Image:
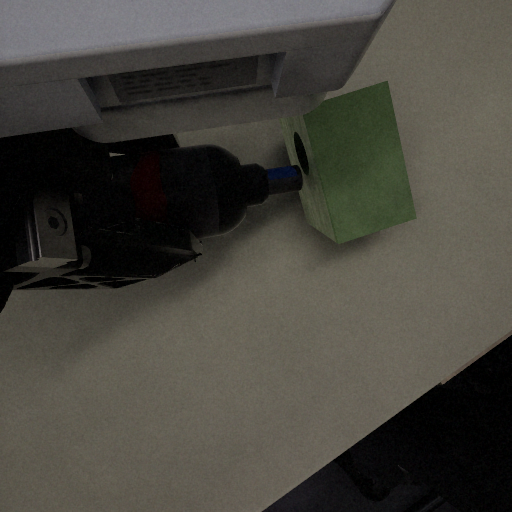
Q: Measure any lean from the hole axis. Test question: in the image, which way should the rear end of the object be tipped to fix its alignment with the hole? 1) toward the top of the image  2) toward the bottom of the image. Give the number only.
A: 2

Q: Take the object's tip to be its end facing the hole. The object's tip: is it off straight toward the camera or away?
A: Away, by 8°.

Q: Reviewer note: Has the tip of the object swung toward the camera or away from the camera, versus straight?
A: The tip has swung 8° away from the camera.

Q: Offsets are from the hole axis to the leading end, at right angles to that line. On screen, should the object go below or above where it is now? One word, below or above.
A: above

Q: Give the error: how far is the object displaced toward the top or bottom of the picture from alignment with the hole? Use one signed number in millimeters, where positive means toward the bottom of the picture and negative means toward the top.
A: +9 mm

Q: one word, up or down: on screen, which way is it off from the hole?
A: down
